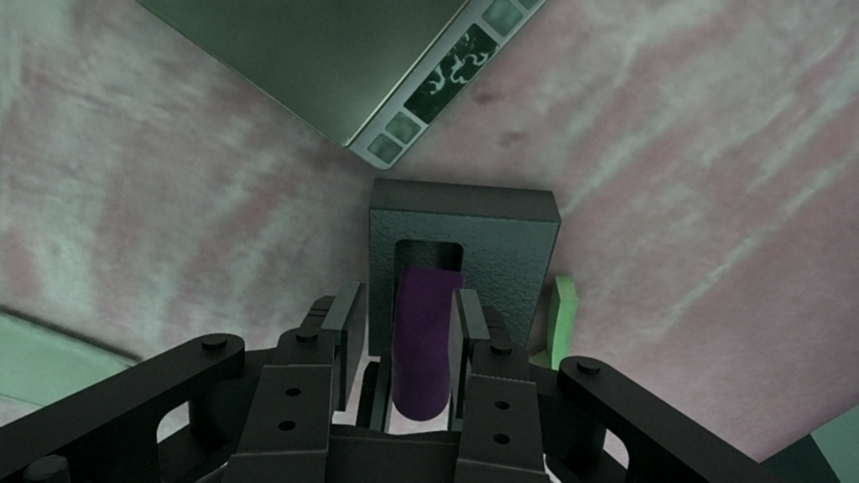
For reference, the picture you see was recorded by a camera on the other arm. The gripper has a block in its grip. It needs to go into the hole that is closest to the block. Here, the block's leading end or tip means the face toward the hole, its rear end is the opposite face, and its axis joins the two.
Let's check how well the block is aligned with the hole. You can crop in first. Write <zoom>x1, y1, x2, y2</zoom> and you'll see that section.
<zoom>330, 150, 560, 380</zoom>
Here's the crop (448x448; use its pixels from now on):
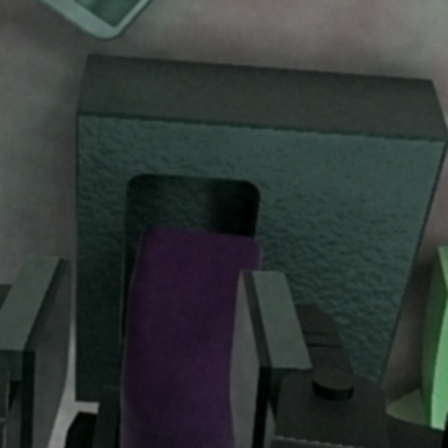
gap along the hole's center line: 8.1 mm
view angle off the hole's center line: 43 degrees
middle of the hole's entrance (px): (184, 285)
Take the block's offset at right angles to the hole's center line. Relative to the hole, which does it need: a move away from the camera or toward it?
toward
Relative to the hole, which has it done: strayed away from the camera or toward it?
away
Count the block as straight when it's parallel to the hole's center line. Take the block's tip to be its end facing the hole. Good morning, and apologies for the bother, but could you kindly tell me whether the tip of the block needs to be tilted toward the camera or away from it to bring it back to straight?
Away
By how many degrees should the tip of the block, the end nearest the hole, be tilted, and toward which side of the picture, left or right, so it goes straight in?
5° to the left
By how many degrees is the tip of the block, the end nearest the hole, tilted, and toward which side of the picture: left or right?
5° to the right
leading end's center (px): (195, 323)
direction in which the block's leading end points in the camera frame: [0.11, -0.66, 0.74]
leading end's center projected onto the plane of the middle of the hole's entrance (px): (195, 300)
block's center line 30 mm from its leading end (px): (180, 428)
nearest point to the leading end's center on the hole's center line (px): (183, 308)
